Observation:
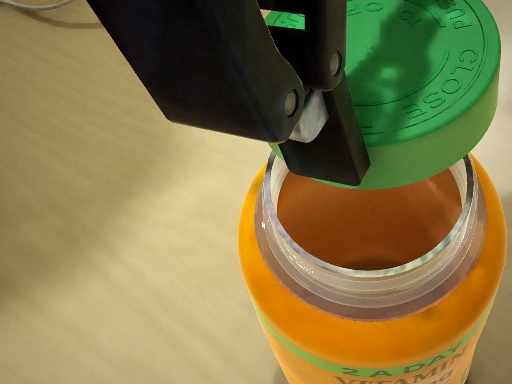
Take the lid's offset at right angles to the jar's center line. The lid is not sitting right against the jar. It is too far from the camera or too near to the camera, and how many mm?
Too far from the camera, by 22.4 mm.

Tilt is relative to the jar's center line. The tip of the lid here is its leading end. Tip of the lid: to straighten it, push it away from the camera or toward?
Away

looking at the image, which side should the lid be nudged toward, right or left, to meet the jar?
left

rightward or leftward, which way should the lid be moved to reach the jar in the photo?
leftward

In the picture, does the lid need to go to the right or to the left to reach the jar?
It needs to go to the left.

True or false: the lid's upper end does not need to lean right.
false
